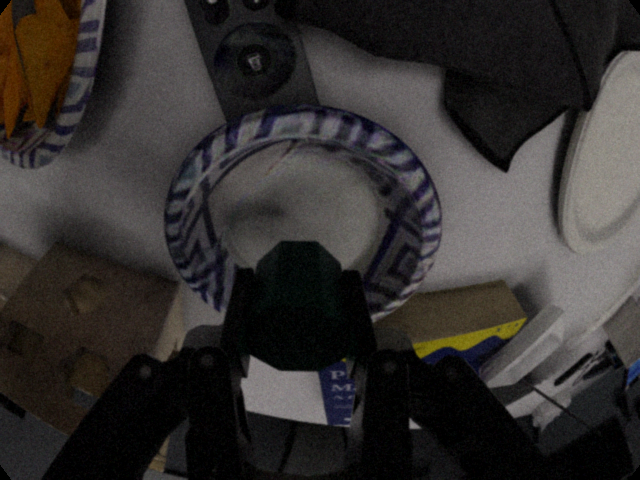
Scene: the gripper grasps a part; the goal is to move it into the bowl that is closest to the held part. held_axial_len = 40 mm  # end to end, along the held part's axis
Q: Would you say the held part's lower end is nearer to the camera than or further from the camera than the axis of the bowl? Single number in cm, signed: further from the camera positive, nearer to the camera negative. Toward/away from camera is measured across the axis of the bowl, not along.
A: -0.59
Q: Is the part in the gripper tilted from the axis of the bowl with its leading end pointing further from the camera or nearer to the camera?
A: further
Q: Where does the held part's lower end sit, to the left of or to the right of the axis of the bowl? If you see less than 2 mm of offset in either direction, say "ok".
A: ok
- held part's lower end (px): (298, 275)
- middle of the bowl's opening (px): (301, 261)
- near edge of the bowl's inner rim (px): (306, 138)
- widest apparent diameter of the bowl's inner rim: 238 px
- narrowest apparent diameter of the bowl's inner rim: 190 px
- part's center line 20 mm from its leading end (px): (298, 306)
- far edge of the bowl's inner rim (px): (299, 330)
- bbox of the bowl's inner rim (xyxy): [183, 139, 420, 330]
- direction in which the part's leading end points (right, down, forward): [-0.05, -0.49, 0.87]
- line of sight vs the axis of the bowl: 42°
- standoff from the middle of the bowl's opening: 1.63 cm
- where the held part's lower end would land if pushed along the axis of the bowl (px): (299, 252)
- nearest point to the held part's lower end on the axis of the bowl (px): (301, 284)
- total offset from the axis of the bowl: 0.60 cm
